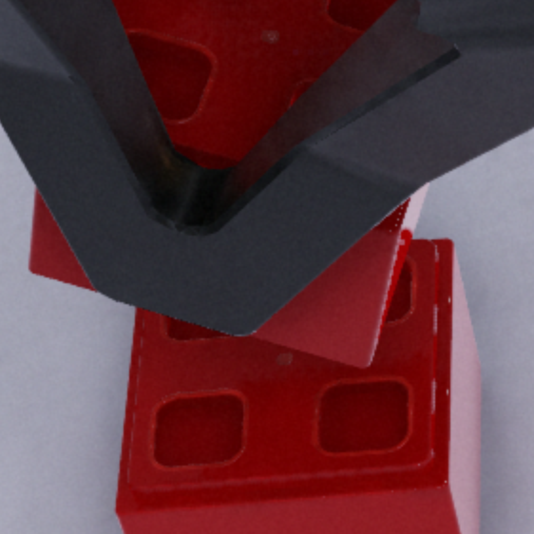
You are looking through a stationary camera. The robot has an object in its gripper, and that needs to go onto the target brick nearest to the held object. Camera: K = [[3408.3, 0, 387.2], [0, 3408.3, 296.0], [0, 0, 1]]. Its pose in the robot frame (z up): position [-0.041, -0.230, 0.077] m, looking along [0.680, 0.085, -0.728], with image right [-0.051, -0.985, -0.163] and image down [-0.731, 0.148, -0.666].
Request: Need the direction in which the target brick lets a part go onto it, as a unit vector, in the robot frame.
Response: [0.00, 0.00, -1.00]
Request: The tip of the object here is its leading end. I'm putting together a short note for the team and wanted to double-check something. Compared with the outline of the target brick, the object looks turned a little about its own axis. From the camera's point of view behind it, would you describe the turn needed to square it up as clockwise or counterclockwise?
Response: Counterclockwise
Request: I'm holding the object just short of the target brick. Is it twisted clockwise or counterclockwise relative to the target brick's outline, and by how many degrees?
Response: Clockwise, 13 degrees.
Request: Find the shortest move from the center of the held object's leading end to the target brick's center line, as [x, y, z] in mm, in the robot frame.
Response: [-1.8, 0.4, 0.0]
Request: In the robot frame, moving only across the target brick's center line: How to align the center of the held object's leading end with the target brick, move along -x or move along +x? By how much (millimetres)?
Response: -x, 1.8 mm
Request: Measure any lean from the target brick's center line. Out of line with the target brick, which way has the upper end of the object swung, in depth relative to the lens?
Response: Toward the lens
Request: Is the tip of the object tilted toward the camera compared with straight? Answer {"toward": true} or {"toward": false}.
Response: {"toward": false}
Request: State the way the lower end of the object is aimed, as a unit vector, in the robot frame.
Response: [0.10, 0.29, -0.95]
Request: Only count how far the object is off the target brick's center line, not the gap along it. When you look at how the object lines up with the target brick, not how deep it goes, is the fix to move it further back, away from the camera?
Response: No
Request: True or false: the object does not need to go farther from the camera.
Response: True
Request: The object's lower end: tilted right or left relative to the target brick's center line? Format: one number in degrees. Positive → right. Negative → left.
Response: -16
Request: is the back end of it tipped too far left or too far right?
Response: right
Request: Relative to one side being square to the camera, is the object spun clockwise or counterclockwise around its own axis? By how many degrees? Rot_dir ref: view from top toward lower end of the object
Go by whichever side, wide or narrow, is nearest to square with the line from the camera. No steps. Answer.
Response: clockwise, 9°
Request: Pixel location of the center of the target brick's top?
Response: [284, 358]
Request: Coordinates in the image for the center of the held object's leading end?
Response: [244, 192]
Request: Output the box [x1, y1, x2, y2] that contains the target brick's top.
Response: [123, 233, 437, 489]
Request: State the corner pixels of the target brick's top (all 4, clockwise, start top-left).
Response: [146, 260], [437, 233], [431, 464], [123, 489]
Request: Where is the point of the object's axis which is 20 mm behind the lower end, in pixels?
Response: [268, 43]
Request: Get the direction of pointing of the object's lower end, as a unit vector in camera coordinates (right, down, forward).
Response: [-0.13, 0.61, 0.78]
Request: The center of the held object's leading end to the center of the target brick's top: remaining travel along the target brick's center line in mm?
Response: 20.7 mm
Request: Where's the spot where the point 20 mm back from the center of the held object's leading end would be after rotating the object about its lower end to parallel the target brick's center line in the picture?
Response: [199, 30]
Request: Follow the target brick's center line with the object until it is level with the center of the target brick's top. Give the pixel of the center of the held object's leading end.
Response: [287, 343]
